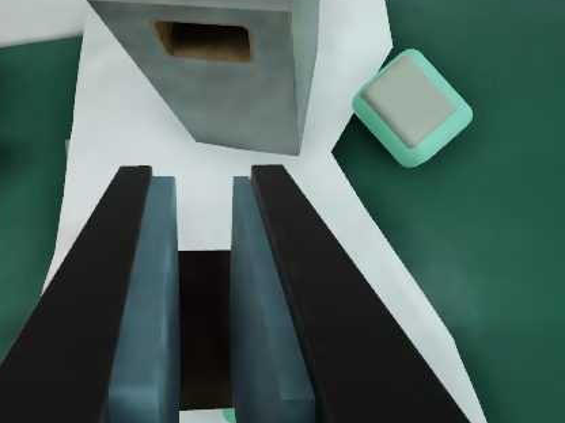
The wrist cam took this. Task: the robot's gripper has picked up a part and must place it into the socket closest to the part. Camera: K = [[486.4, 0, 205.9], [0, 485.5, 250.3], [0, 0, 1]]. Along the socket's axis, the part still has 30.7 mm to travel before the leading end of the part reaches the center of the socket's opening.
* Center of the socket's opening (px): (204, 42)
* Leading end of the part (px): (203, 250)
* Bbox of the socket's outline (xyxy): [147, 20, 255, 62]
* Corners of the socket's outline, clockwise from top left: (147, 20), (247, 26), (255, 62), (169, 55)
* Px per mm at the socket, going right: 6.7
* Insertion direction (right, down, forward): [0.17, -0.98, 0.04]
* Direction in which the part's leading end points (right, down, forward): [-0.02, -1.00, 0.01]
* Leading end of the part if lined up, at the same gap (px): (168, 244)
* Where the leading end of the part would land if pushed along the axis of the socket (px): (238, 51)
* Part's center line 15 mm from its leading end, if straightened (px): (185, 349)

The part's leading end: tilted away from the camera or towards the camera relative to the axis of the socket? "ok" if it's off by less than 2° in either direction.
ok

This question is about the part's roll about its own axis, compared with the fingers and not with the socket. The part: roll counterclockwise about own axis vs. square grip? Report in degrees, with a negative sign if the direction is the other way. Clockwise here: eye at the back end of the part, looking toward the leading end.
-4.5

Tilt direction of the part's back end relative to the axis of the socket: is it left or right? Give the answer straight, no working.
Right

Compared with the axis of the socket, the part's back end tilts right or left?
Right

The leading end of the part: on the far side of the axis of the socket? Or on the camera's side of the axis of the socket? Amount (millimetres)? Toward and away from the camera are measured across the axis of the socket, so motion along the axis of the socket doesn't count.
1 mm to the far side

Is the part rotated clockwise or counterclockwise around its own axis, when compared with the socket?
Clockwise

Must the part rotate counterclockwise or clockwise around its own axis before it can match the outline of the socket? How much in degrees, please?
18.0° counterclockwise

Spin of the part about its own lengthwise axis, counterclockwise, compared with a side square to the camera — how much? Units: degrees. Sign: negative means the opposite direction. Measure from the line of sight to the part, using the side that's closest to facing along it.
-5.6
